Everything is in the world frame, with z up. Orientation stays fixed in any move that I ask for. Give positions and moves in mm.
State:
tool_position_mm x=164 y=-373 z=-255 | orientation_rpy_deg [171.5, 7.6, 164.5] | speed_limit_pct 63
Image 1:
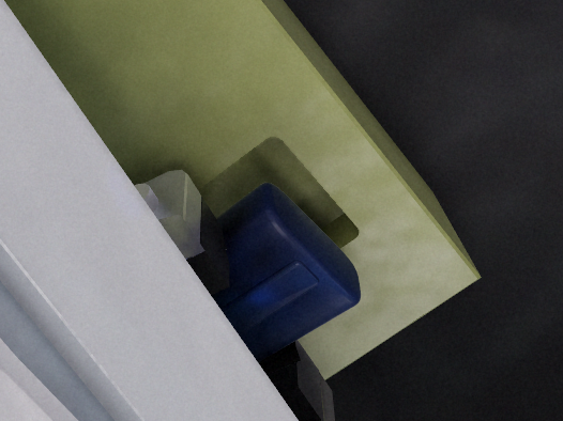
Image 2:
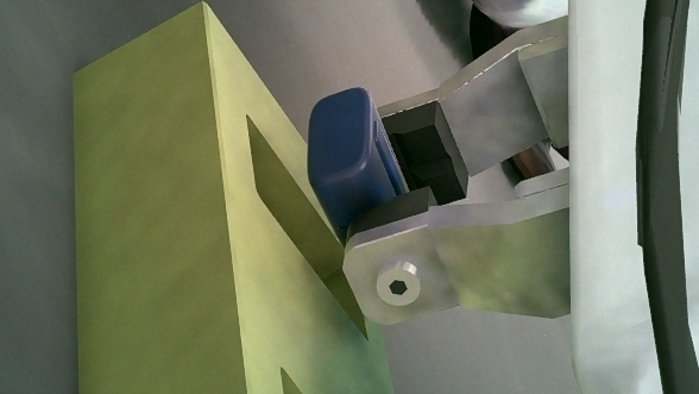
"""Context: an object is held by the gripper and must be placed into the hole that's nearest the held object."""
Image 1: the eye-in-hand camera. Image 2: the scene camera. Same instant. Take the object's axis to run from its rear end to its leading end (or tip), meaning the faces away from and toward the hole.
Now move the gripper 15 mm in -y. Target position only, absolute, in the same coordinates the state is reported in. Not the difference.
x=164 y=-388 z=-255
